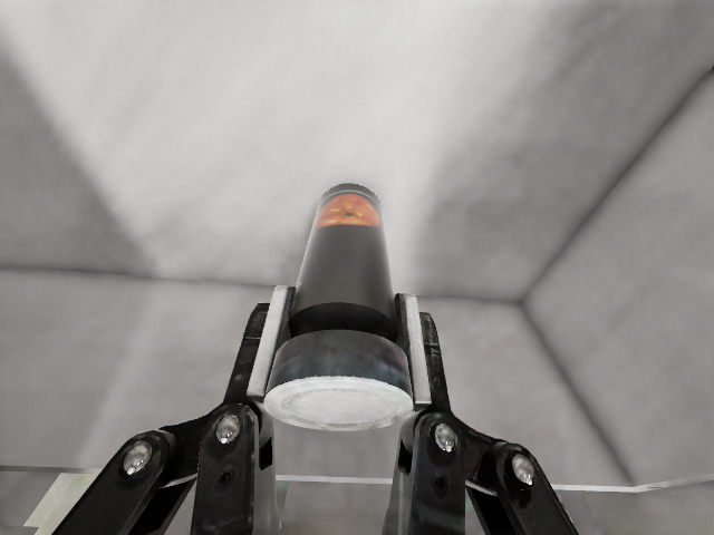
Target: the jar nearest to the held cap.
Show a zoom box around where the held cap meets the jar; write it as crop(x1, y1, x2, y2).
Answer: crop(210, 230, 460, 480)
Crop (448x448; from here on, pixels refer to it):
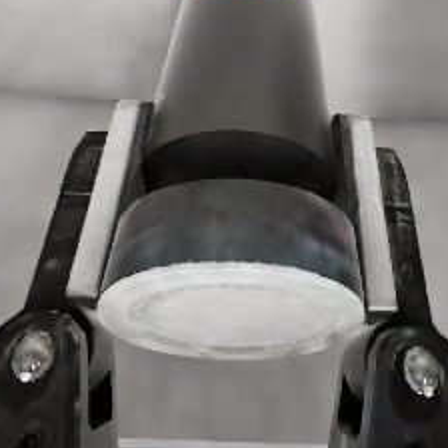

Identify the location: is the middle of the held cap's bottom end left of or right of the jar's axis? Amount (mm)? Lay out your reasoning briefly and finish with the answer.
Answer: Leading end at x=236, y=242, jar at x=236, y=195
Gap along the axis ≈ 11.3 mm
Pushed straight on, it lands at x=240, y=186
Its miss has a component of 3.2 px right
Scale that way ≈ 5.13 px/mm
Offset = 3.2 / 5.13 = 0.6 mm
Answer: 0.6 mm right

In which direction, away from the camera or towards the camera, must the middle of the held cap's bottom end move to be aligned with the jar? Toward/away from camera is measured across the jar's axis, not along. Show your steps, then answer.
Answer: Leading end at x=236, y=242, jar at x=236, y=195
Gap along the axis ≈ 11.3 mm
Pushed straight on, it lands at x=240, y=186
Its miss has a component of 9.5 px towards the camera
Scale that way ≈ 2.82 px/mm
Offset = 9.5 / 2.82 = 3.4 mm
Answer: away

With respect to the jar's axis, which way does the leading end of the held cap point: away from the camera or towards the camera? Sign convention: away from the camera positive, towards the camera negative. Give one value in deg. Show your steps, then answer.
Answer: Leading end at x=236, y=242
10 mm back along its center line: x=233, y=304
If it were straight, that would be at x=232, y=304
The difference has a component of 0.5 px away from the camera
At about 2.42 px/mm, that's 0.5 / 2.42 = 0.2 mm
Its rear end leans asin(0.2 / 10) = 1° that way, so its leading end points towards the camera
Answer: -1
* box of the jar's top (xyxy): [132, 130, 338, 243]
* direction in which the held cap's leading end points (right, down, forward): [0.00, -0.68, 0.73]
